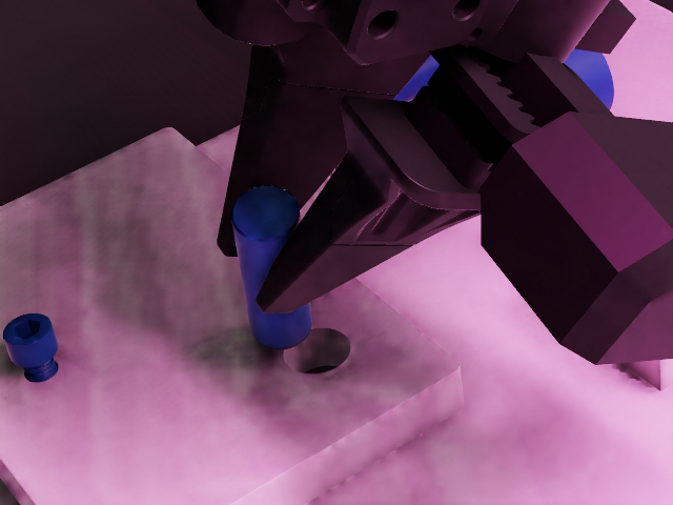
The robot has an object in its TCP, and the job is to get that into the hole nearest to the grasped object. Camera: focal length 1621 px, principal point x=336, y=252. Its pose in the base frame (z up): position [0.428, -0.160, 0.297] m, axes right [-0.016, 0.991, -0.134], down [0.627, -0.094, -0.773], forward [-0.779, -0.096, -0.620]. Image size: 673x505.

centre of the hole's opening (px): x=316, y=350
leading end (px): x=281, y=324
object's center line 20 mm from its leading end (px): x=275, y=281
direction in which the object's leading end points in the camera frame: [0.05, 0.56, 0.83]
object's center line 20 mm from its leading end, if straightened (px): x=268, y=264
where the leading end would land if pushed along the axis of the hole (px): x=285, y=342

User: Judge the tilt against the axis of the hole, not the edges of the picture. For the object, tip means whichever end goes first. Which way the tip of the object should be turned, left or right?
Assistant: It should be turned to the right.

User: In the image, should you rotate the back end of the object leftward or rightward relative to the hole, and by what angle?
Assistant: Leftward, 2°

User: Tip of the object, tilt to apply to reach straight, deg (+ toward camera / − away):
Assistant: 18°

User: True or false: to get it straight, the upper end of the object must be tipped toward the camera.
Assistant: False

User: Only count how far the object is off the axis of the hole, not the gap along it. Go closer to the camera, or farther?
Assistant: Closer.

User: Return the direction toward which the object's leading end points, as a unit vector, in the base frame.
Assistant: [-0.29, -0.09, -0.95]

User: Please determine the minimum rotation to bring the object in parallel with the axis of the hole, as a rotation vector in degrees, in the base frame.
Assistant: [5, -17, 0]

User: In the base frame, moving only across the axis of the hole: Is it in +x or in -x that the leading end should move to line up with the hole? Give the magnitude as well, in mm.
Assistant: 4.1 mm +x

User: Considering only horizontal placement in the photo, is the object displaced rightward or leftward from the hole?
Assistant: It's displaced leftward.

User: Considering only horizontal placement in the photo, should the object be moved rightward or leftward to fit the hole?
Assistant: It should be moved rightward.

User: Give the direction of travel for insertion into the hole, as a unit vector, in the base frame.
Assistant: [0.00, 0.00, -1.00]
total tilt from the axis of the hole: 18°
